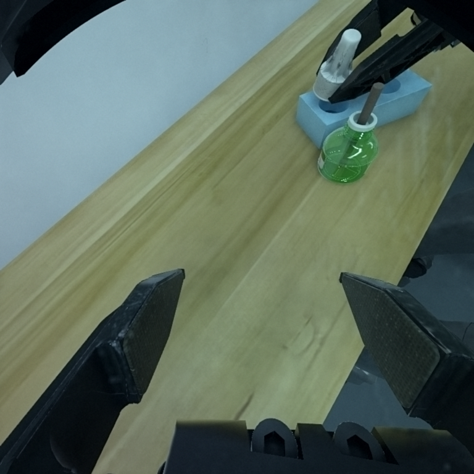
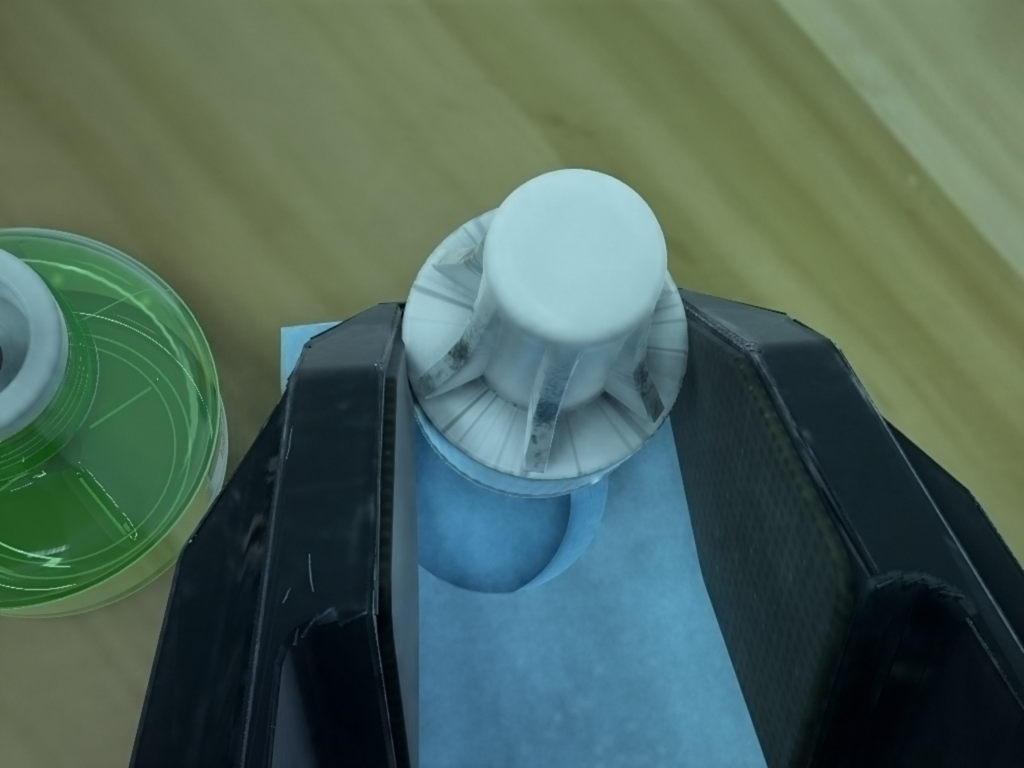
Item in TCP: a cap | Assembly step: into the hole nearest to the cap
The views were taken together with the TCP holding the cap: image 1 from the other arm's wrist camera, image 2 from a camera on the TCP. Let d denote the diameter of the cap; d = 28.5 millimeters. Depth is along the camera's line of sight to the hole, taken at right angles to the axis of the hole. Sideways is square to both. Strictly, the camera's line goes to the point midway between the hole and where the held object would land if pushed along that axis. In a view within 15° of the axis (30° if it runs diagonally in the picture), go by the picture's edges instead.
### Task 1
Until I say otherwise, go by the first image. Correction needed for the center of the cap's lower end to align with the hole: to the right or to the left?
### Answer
Right
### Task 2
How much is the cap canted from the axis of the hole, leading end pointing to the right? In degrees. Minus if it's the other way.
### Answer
-9
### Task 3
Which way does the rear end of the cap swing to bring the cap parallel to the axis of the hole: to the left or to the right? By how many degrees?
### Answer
9° left
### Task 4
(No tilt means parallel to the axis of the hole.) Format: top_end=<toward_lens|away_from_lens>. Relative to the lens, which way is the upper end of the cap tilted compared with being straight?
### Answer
top_end=toward_lens
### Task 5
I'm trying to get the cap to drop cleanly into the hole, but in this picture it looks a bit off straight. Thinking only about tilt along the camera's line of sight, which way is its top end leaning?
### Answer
Toward the camera
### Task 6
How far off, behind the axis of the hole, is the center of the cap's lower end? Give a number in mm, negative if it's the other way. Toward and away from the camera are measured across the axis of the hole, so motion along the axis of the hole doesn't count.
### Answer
-3.2
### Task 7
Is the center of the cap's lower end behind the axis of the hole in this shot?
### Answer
No
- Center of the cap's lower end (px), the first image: (328, 90)
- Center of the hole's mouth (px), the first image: (333, 103)
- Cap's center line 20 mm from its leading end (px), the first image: (338, 67)
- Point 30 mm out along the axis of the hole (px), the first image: (344, 68)
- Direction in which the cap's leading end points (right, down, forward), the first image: [0.00, 0.27, 0.96]
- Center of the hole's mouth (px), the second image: (495, 472)
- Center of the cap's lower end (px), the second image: (533, 371)
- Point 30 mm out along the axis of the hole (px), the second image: (560, 415)
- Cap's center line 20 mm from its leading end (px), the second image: (549, 328)
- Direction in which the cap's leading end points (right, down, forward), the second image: [-0.05, 0.19, 0.98]
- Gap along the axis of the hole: 13.8 mm
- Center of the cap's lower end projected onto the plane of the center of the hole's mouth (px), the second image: (507, 402)
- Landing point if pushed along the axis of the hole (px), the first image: (324, 104)
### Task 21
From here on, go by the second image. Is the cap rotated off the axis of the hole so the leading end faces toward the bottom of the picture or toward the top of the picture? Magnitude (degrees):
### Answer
5° up
